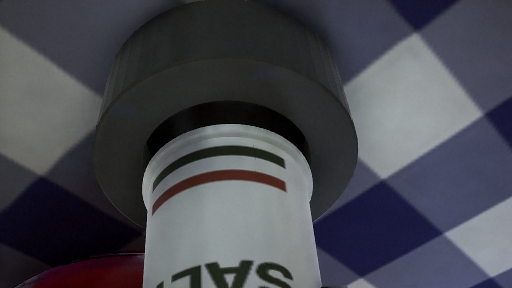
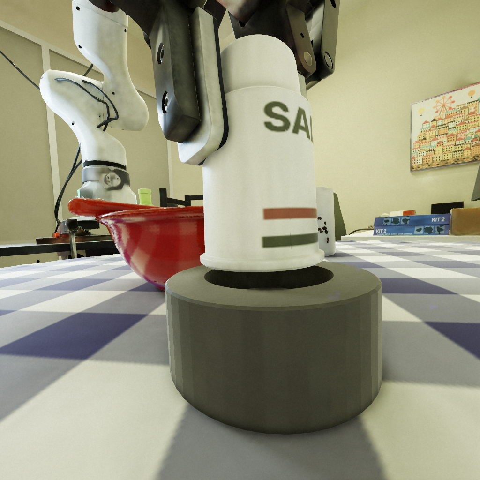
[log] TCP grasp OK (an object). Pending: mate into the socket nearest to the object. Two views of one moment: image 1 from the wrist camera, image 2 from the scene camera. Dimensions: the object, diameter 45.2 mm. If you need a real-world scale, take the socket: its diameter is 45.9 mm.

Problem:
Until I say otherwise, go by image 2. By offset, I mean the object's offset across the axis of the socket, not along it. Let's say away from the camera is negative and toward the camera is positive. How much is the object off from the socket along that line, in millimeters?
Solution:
-2 mm

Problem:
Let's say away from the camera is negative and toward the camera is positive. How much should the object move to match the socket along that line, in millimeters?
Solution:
+2 mm

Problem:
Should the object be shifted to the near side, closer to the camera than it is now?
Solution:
Yes

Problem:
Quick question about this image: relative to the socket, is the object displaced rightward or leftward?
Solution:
It's displaced leftward.

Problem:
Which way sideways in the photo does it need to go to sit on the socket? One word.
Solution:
right

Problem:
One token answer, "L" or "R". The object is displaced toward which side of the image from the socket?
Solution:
L
